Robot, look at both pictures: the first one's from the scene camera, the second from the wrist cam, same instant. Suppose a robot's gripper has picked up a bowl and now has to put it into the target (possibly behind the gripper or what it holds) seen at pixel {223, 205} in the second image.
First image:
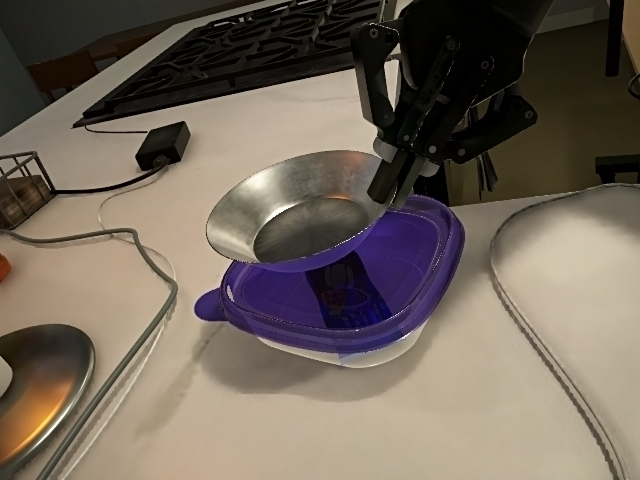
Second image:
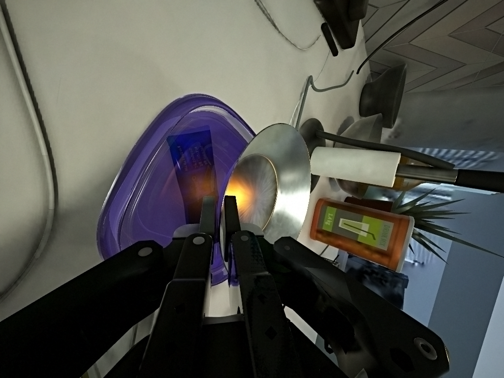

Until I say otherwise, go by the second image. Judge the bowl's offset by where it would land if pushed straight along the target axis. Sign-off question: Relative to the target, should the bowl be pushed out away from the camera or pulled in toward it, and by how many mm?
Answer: In toward the camera, 10.3 mm
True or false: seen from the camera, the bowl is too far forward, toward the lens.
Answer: False
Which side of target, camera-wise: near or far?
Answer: Far.
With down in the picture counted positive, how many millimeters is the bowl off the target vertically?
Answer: -14.4 mm
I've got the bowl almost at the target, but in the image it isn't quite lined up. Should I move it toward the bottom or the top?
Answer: bottom
